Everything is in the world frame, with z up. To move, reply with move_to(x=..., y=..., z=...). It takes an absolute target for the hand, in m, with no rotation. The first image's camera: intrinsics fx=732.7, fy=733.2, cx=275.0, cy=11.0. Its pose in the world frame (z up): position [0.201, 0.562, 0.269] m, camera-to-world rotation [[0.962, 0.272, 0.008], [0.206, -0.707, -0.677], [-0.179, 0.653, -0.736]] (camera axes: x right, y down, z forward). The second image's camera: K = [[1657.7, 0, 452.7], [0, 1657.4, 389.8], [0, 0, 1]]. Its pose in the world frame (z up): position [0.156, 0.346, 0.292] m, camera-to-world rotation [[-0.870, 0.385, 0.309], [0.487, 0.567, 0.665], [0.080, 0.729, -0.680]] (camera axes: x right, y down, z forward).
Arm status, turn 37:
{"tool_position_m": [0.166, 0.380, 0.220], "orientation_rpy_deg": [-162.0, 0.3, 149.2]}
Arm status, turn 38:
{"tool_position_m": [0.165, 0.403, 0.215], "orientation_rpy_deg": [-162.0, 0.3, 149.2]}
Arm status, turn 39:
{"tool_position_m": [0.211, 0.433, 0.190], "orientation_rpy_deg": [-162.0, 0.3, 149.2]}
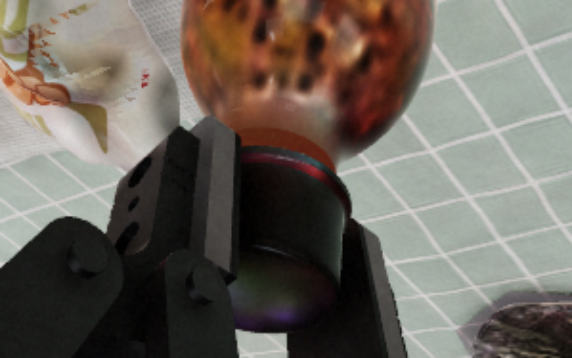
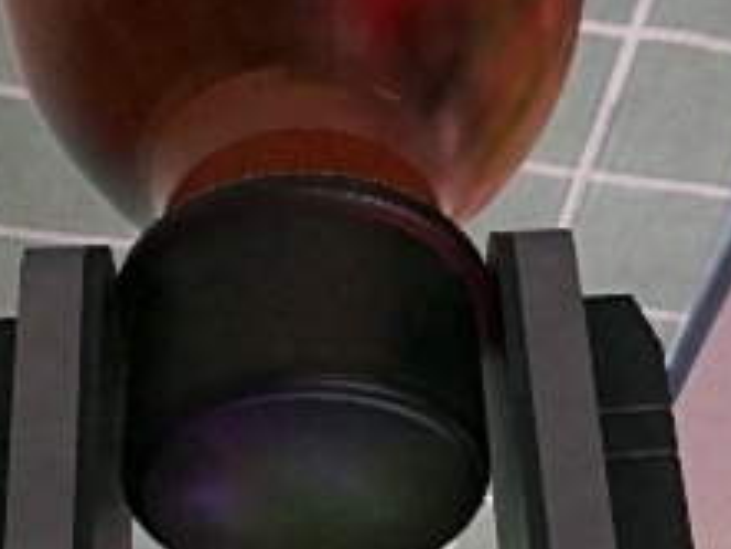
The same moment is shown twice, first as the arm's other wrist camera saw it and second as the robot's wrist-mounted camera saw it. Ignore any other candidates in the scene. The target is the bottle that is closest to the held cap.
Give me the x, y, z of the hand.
[0.211, 0.433, 0.190]
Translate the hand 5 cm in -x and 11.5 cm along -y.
move_to(x=0.161, y=0.318, z=0.190)
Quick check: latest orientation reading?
[-162.0, 0.3, 149.2]
